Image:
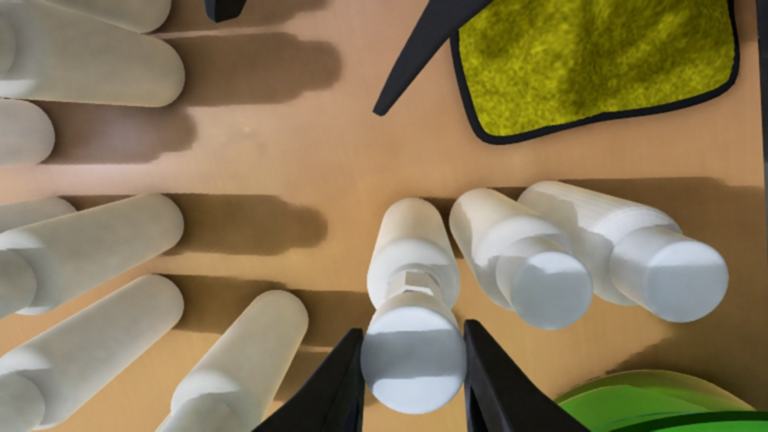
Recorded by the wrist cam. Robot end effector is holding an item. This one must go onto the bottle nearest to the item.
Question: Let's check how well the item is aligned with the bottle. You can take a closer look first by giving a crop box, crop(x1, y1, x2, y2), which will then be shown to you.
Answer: crop(300, 222, 510, 432)
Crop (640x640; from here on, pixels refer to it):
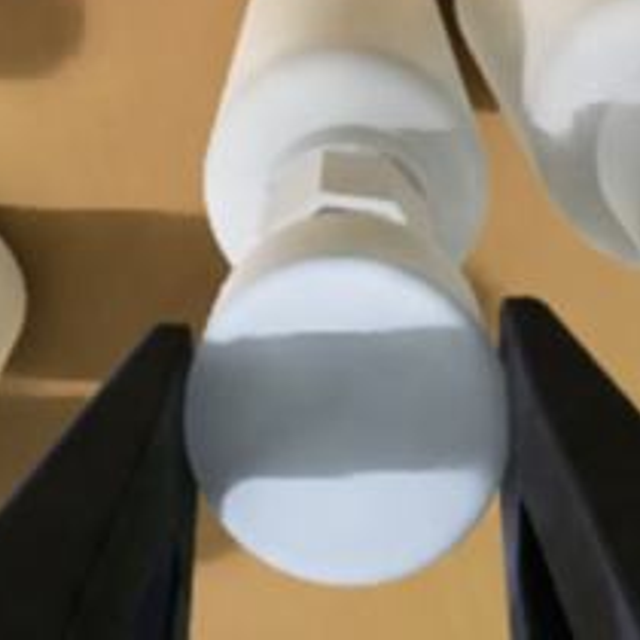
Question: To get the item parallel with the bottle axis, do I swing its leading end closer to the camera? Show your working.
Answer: If it were straight, the item would be seen about 26° from end-on
It's seen about 13° from end-on
Its tail end leans 26 - 13 = 13° closer to the camera, so its leading end points farther from the camera
So: yes
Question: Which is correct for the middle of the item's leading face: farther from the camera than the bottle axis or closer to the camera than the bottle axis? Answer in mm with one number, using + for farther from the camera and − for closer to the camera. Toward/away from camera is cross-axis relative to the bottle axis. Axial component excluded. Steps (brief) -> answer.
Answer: Leading end at (346, 351), bottle at (346, 280)
Gap along the axis ≈ 22.8 mm
Pushed straight on, it lands at (345, 253)
Its miss has a component of 26.9 px closer to the camera
Scale that way ≈ 8.83 px/mm
Offset = 26.9 / 8.83 = 3.0 mm
So: -3.0
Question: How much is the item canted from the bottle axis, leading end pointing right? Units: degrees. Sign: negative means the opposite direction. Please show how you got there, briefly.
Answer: Leading end at (346, 351)
20 mm back along its center line: (346, 413)
If it were straight, that would be at (348, 470)
The difference has a component of 1.2 px left
At about 13.16 px/mm, that's 1.2 / 13.16 = 0.1 mm
Its tail end leans asin(0.1 / 20) = 0° that way
So: 0
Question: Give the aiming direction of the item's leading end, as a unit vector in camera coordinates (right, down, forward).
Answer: [0.07, 0.03, 1.00]
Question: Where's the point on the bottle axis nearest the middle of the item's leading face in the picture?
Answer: (348, 382)
